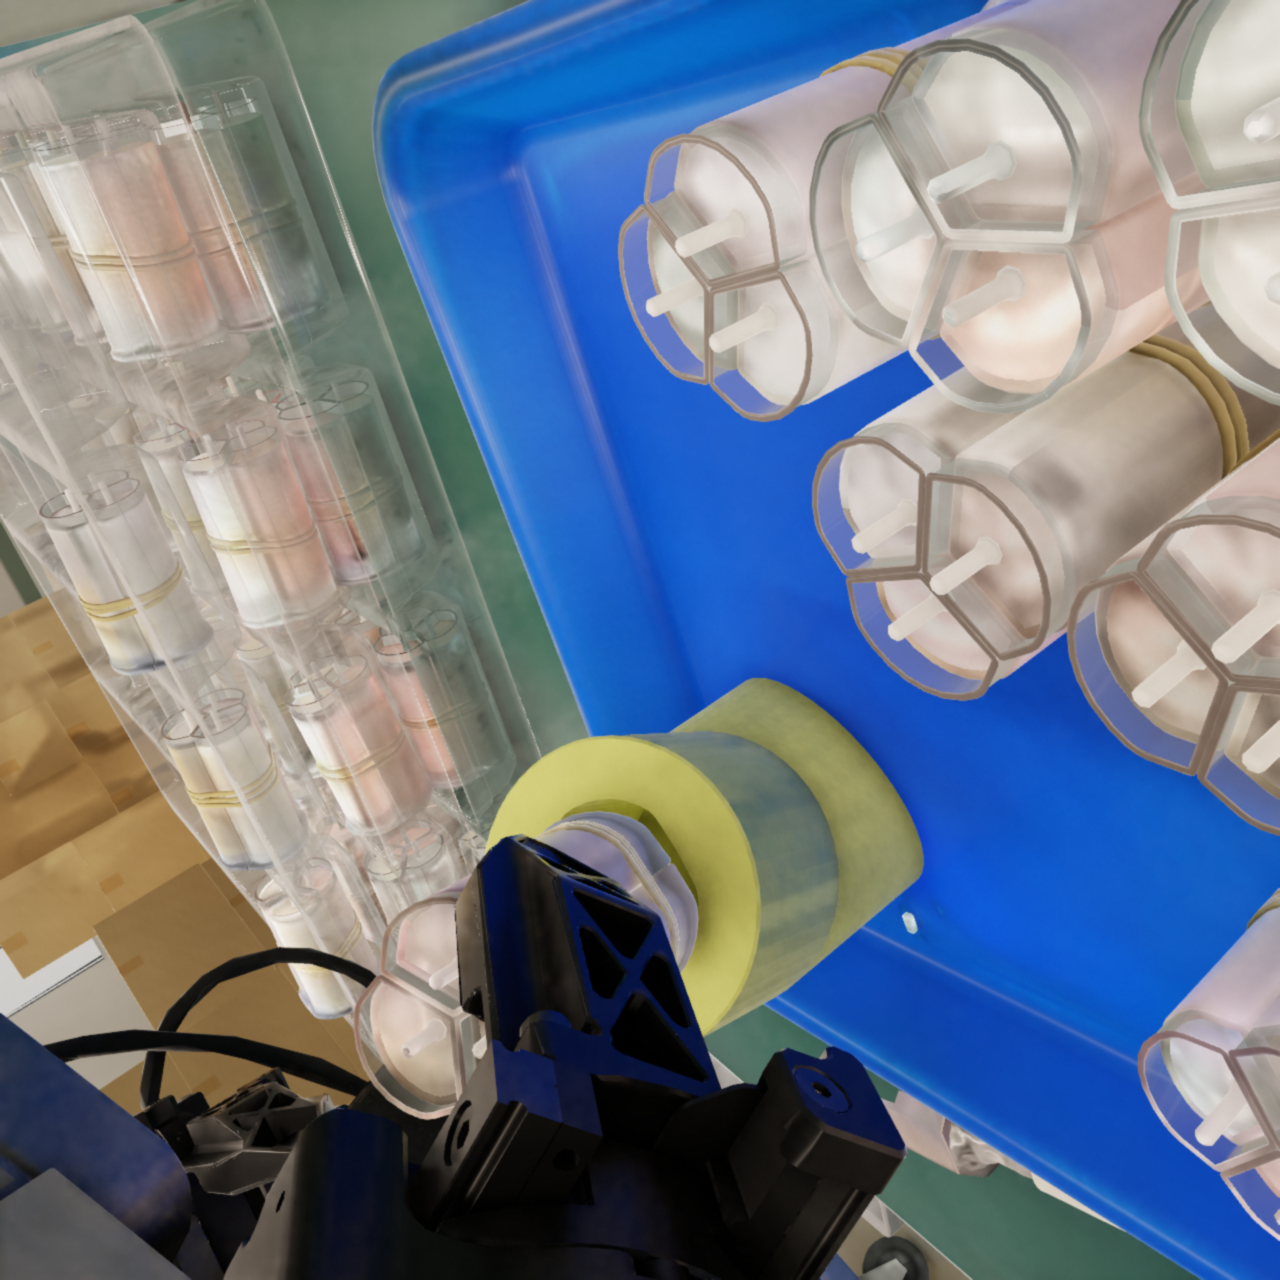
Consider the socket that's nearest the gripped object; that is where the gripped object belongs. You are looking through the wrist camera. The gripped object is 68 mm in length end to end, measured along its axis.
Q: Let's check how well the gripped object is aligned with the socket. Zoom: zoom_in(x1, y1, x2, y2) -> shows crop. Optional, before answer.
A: zoom_in(120, 490, 850, 1220)
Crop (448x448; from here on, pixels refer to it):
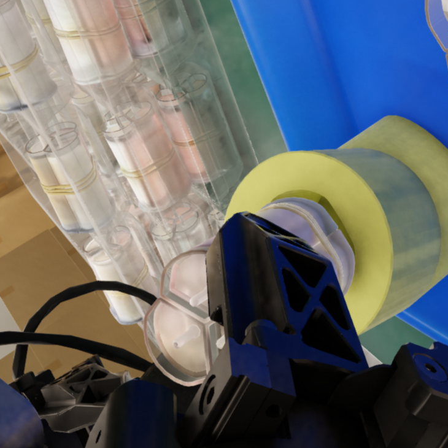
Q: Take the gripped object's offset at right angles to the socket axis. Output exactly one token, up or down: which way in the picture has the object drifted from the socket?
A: down
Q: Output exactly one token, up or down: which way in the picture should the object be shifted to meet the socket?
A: up
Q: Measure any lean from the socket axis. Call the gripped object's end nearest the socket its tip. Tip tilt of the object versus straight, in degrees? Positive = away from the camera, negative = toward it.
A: +8°
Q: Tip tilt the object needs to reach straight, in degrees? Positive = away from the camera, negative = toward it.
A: -8°
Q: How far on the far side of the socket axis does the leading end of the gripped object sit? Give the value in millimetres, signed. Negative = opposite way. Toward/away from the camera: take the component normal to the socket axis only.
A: -4
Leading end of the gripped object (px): (296, 257)
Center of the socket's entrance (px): (301, 249)
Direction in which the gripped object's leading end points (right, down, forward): [0.31, -0.04, 0.95]
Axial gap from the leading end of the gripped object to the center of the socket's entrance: 10 mm
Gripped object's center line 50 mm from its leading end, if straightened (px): (200, 285)
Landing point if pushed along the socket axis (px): (311, 252)
